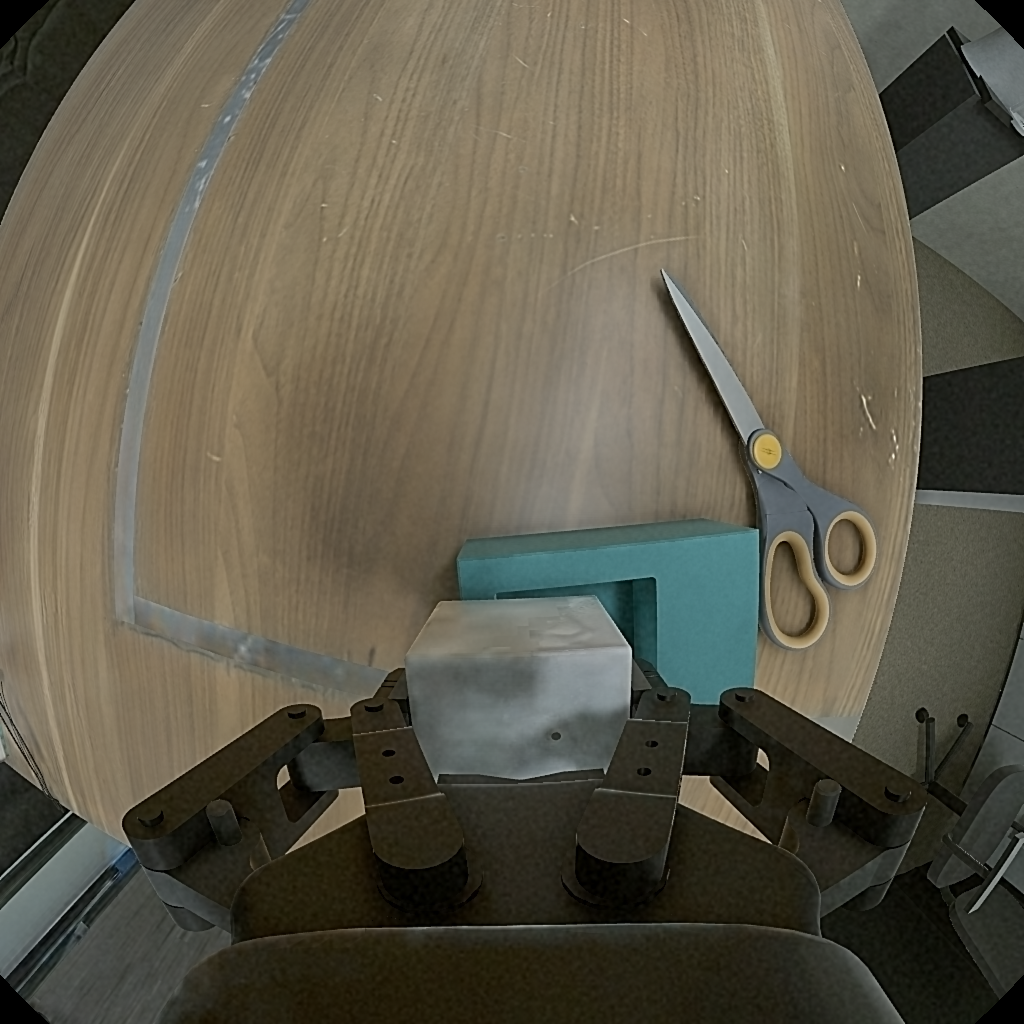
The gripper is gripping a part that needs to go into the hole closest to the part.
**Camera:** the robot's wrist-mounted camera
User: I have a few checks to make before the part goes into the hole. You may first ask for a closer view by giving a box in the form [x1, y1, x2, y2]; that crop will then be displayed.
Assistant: [290, 380, 730, 820]
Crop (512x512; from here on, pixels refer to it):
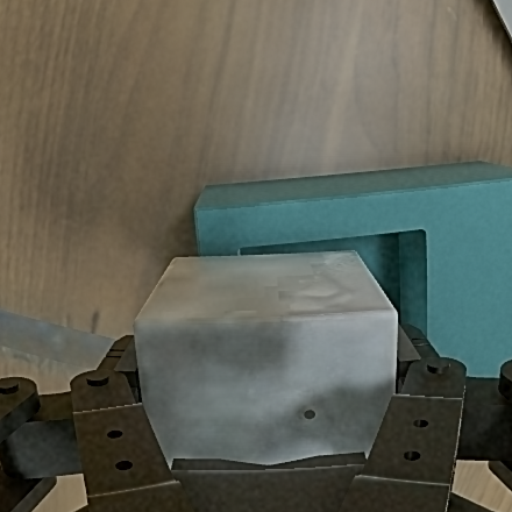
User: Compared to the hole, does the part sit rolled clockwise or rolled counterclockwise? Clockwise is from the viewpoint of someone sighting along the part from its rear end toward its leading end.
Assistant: clockwise
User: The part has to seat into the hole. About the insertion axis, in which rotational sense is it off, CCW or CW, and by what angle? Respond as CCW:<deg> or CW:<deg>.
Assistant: CW:2
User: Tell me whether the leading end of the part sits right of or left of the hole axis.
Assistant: left
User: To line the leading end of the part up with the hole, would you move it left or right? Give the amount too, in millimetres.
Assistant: right, 21.6 mm
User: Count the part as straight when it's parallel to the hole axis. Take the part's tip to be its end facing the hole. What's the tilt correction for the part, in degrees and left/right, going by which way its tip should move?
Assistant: 2° left
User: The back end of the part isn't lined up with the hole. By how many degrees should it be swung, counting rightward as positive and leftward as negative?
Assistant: +2°
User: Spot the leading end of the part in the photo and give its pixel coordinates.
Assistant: (267, 338)
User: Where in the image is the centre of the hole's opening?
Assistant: (338, 328)
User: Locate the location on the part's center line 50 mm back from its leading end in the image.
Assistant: (269, 425)
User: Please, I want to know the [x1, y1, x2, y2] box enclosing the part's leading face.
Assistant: [172, 248, 356, 415]
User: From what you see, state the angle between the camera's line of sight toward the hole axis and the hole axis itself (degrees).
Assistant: 24°
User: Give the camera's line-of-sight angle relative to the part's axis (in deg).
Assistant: 23°
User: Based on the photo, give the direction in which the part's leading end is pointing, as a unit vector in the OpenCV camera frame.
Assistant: [0.01, -0.07, 1.00]
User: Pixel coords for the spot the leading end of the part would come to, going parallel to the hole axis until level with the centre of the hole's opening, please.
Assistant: (267, 335)
